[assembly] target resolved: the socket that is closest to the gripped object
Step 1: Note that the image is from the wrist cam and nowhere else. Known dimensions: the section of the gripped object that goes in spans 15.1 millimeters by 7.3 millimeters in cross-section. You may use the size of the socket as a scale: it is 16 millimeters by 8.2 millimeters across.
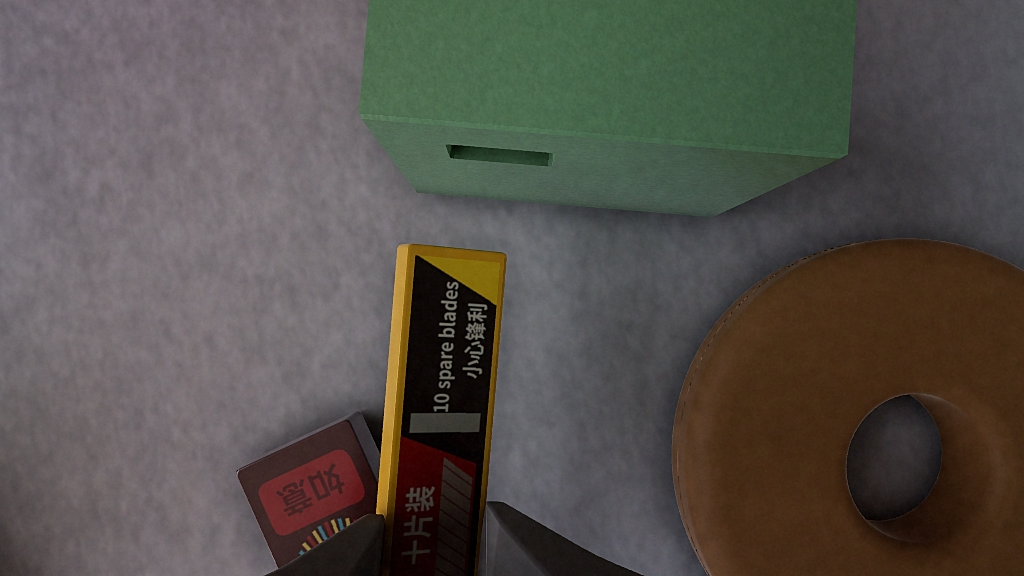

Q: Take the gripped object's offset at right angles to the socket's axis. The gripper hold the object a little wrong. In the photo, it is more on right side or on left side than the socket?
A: Left side
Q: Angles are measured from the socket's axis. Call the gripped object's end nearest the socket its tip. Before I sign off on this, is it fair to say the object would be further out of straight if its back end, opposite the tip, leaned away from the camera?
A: Yes
